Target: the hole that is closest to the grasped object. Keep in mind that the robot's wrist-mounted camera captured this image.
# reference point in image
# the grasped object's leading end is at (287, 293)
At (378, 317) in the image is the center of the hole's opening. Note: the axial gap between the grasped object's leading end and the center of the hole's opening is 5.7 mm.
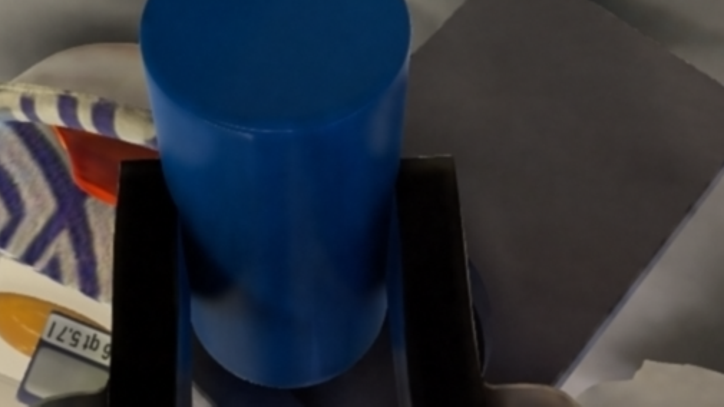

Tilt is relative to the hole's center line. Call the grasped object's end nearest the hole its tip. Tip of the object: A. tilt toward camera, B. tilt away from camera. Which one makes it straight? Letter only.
B
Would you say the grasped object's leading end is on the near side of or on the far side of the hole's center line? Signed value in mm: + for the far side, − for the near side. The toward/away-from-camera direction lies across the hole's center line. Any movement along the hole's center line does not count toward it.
+2
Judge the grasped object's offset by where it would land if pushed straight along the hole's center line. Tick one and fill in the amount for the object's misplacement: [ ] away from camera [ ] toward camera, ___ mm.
Away from camera, 2 mm
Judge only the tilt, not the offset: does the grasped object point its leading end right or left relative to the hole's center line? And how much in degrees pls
Left, 0.8°
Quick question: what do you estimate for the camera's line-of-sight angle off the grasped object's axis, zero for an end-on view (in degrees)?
28.1°
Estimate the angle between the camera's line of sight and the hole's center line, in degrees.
18.1°
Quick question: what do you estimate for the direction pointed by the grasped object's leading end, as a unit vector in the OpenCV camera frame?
[0.04, 0.69, 0.73]
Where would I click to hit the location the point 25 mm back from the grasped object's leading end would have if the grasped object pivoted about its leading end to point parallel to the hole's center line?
(279, 226)
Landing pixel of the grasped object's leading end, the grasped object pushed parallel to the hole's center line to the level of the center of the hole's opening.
(288, 306)
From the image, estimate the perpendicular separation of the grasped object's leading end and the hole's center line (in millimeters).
13 mm
